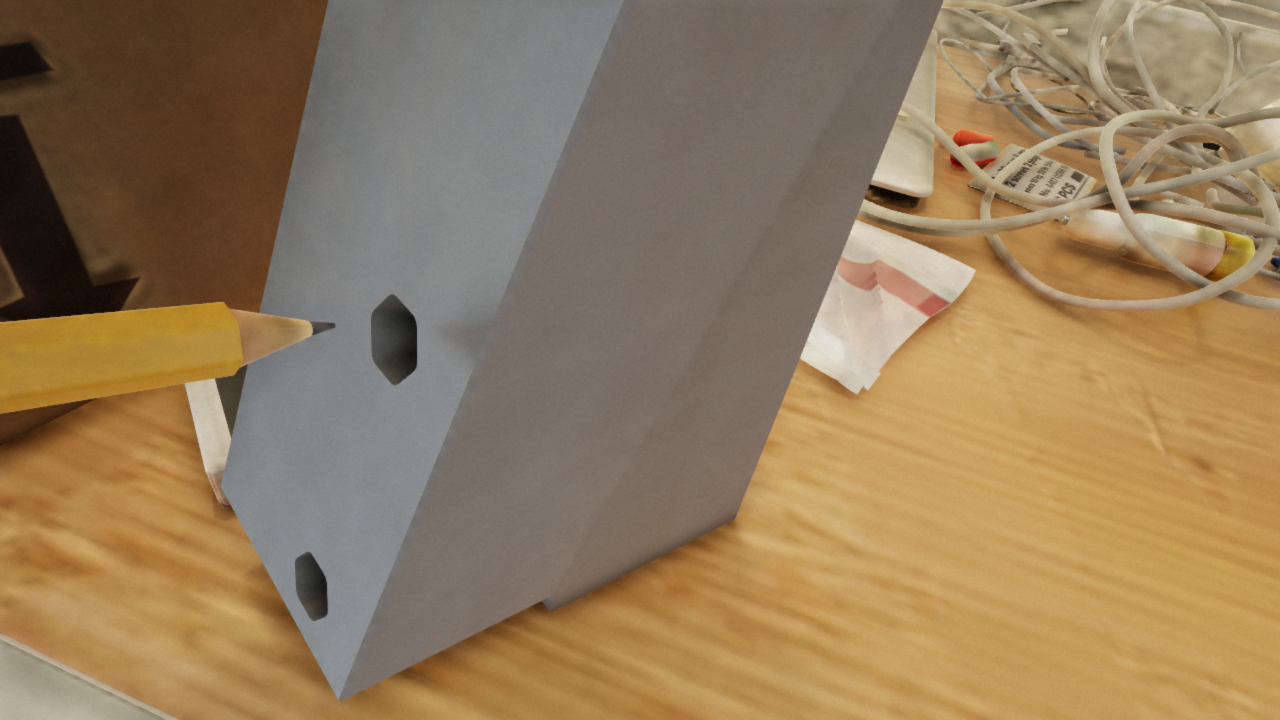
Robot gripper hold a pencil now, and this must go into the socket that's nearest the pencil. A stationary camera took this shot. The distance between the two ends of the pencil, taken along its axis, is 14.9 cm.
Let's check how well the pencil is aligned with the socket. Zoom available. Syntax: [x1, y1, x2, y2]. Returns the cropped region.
[30, 20, 650, 640]
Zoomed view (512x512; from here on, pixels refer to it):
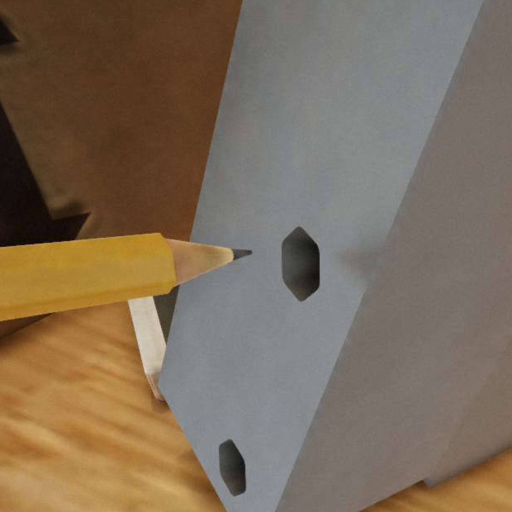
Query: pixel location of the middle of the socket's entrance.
x=300, y=264
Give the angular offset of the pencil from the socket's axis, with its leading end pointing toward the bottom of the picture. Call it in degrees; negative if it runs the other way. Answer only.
-3
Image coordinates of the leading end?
x=251, y=252
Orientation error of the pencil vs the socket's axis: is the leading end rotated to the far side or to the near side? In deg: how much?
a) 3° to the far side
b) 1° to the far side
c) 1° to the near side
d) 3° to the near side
d
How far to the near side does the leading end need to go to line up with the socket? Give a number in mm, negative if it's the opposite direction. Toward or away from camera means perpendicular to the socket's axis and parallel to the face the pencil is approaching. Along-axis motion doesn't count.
-1.7
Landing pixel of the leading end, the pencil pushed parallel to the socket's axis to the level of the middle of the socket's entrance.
x=304, y=248
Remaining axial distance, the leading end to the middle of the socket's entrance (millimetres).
8.6 mm
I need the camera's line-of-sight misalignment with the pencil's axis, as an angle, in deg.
65°
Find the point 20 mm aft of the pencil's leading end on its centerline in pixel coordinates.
x=89, y=272
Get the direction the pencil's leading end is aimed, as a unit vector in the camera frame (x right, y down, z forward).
[0.66, -0.16, 0.74]
